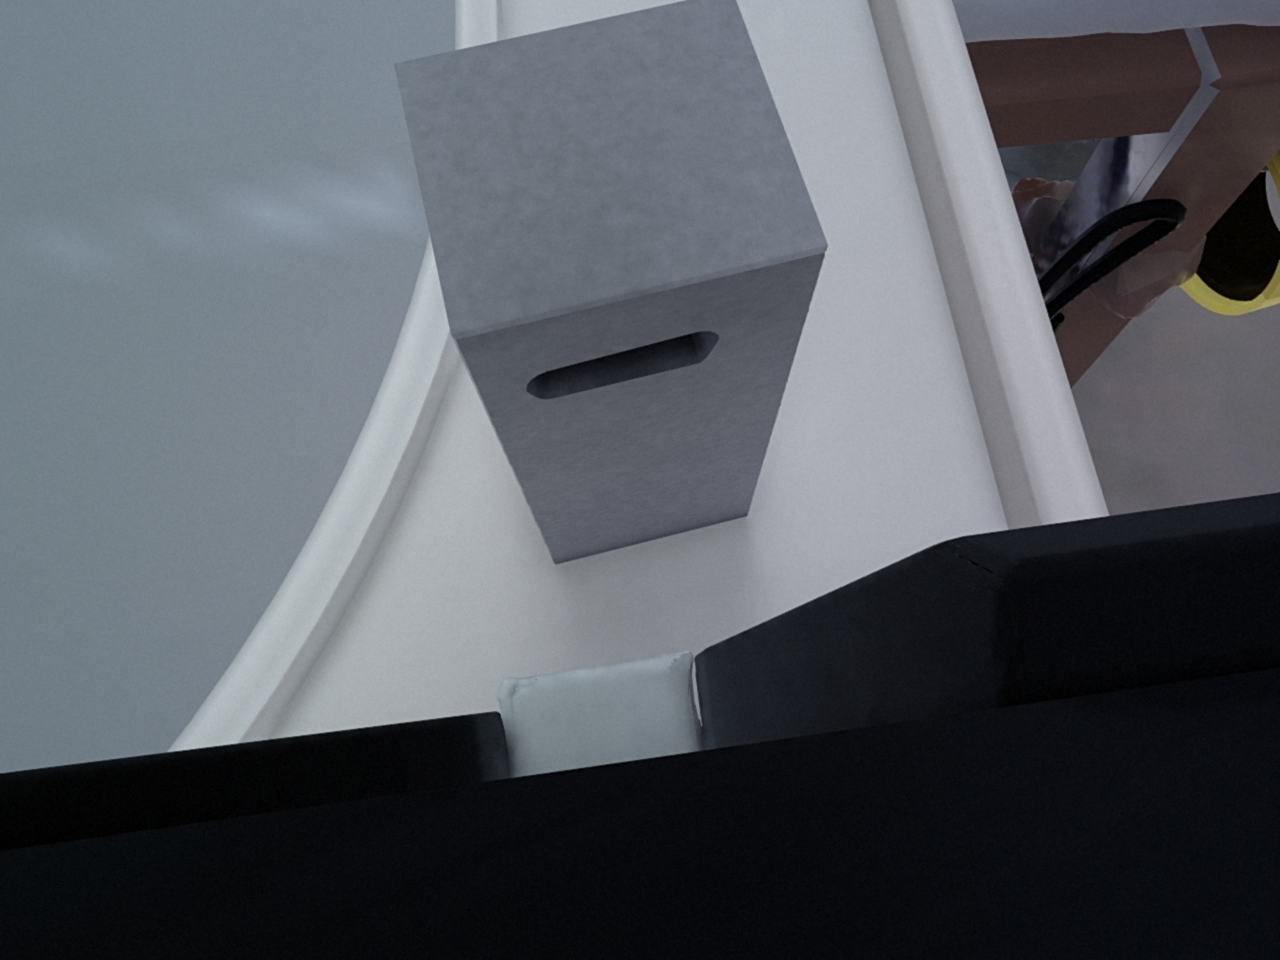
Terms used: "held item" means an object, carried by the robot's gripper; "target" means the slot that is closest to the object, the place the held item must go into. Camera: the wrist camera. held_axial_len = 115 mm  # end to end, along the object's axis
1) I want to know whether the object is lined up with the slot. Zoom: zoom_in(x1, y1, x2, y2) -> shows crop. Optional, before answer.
zoom_in(180, 180, 800, 800)
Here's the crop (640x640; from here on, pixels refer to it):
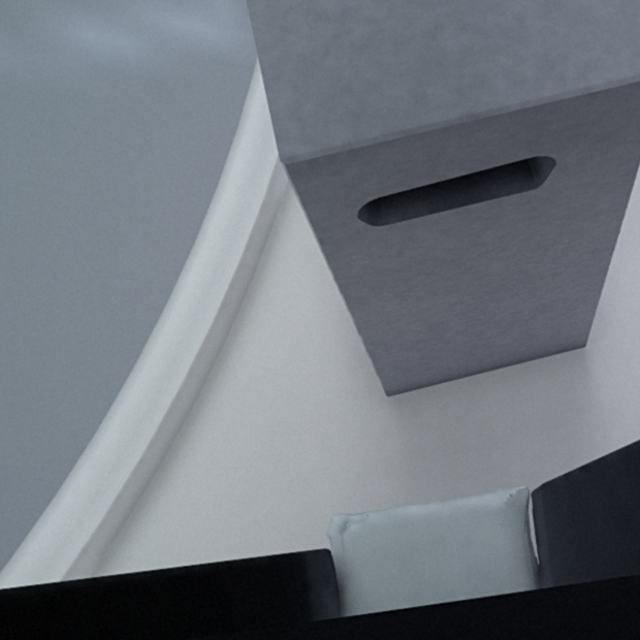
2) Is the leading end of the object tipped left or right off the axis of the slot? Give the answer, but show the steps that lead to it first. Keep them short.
Leading end at (427, 498)
10 mm back along its center line: (437, 591)
If it were straight, that would be at (448, 590)
The difference has a component of 10.5 px left
At about 9.52 px/mm, that's 10.5 / 9.52 = 1.1 mm
Its tail end leans asin(1.1 / 10) = 6° that way, so its leading end points right
Answer: right
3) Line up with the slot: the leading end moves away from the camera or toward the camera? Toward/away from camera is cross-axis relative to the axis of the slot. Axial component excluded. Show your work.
Leading end at (427, 498), slot at (457, 192)
Gap along the axis ≈ 33.7 mm
Pushed straight in, it lands at (362, 225)
Its miss has a component of 8.9 px away from the camera
Scale that way ≈ 3.64 px/mm
Offset = 8.9 / 3.64 = 2.4 mm
Answer: toward
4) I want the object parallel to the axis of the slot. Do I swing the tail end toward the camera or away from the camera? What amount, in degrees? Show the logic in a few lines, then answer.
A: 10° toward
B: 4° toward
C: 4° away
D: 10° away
If it were straight, the object would be seen about 81° from end-on
It's seen about 77° from end-on
Its tail end leans 81 - 77 = 4° toward the camera, so its leading end points away from the camera
Answer: C
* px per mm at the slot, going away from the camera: 3.7
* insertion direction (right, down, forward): [-0.25, -0.91, 0.32]
